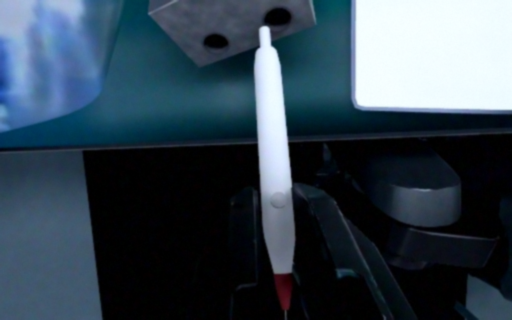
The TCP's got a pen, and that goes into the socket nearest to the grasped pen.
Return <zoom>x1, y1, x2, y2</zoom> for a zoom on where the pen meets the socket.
<zoom>180, 0, 340, 160</zoom>
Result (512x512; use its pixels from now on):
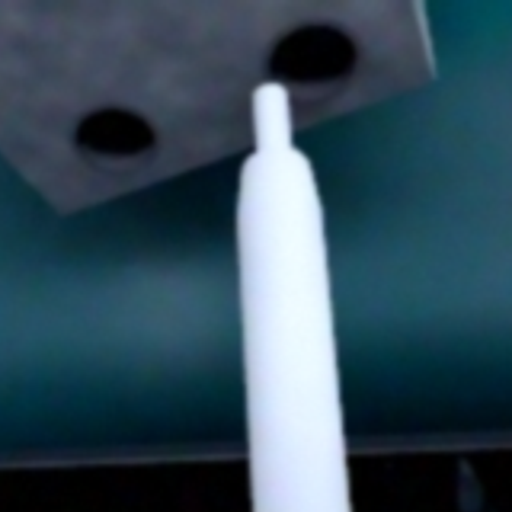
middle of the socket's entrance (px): (312, 64)
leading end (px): (270, 97)
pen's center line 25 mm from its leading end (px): (280, 235)
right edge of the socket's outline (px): (356, 58)
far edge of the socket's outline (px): (314, 99)
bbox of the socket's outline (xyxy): [269, 25, 356, 99]
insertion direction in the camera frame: [-0.04, -0.93, 0.37]
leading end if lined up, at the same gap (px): (316, 104)
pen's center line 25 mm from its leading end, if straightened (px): (280, 232)
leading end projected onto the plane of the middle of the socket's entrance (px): (267, 56)

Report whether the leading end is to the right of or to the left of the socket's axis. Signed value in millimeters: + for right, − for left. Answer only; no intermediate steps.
-6.9

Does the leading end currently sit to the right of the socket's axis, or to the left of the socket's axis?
left

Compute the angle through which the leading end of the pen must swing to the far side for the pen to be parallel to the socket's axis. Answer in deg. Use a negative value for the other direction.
1

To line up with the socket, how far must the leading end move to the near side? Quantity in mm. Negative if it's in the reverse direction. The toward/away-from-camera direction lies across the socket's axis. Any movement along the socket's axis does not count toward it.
-2.5

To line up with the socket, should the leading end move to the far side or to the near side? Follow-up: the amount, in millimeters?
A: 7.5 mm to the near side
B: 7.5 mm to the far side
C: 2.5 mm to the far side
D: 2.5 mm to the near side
C
